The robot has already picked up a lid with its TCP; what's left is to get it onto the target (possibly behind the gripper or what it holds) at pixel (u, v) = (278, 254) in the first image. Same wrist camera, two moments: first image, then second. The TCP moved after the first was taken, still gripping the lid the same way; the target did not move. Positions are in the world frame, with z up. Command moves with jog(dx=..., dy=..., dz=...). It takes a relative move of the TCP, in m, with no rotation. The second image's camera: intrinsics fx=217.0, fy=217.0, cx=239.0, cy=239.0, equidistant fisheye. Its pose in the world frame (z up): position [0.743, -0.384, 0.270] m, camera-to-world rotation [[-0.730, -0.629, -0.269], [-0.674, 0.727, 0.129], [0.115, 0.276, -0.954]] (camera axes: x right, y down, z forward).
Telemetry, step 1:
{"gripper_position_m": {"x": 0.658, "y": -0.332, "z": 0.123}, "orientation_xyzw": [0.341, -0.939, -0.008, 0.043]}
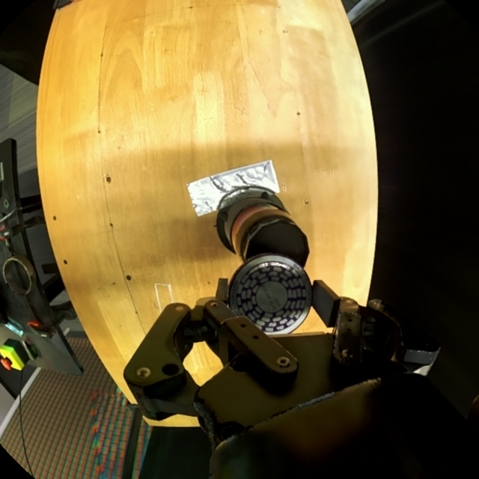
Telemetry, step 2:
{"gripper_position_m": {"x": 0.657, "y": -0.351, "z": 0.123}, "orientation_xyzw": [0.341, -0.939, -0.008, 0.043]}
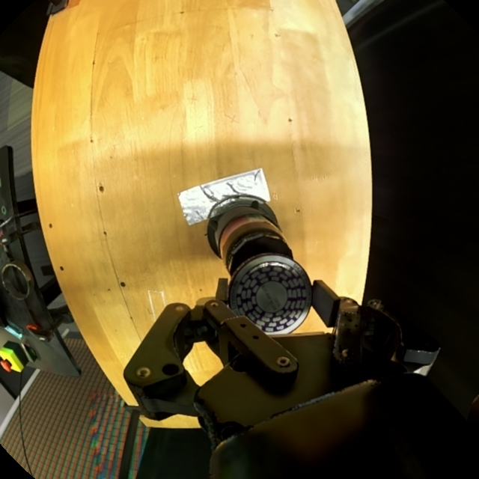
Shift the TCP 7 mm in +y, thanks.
jog(dx=0.000, dy=0.007, dz=0.000)

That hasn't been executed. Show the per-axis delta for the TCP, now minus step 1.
{"x": -0.001, "y": -0.019, "z": 0.000}
